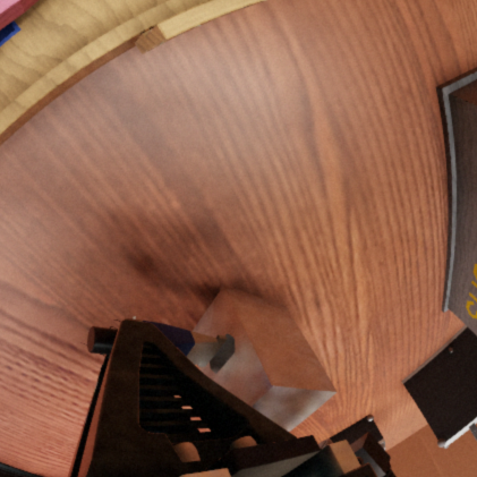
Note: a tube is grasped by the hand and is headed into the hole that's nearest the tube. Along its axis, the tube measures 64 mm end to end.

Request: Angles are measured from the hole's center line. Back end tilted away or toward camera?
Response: toward

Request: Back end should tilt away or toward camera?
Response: away

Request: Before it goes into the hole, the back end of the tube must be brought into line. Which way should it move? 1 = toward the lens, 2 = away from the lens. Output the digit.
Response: 2

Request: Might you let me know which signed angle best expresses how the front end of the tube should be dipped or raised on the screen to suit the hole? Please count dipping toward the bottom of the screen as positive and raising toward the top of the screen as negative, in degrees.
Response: +5°
